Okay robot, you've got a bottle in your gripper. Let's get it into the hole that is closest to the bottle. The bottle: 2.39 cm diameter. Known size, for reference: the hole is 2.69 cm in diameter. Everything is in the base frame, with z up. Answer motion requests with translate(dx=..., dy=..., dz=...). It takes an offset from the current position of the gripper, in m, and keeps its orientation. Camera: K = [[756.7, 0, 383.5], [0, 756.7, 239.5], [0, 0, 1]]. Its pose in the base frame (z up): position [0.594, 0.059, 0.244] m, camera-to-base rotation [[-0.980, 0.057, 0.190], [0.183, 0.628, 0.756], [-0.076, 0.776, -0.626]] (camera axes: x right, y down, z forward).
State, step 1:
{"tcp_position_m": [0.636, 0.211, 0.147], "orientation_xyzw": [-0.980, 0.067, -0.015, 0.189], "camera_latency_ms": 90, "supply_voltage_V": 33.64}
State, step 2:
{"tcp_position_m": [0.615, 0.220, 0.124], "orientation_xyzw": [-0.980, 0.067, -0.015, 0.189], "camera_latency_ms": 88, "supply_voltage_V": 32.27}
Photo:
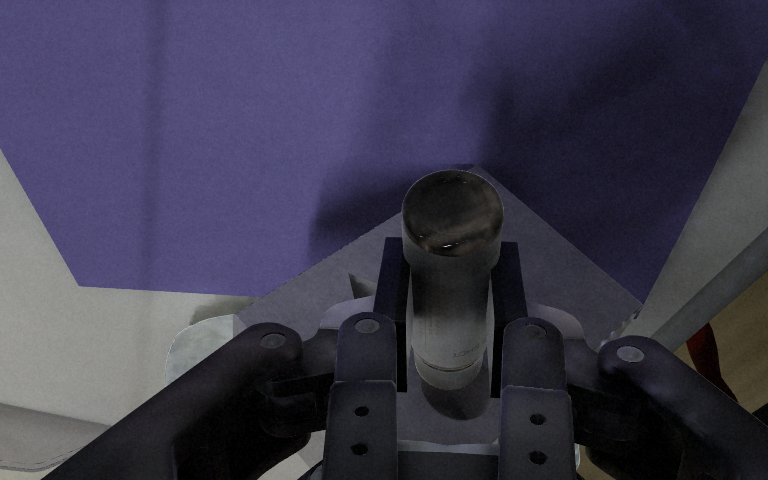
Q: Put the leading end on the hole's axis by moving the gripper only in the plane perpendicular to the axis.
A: translate(dx=-0.010, dy=0.003, dz=-0.009)
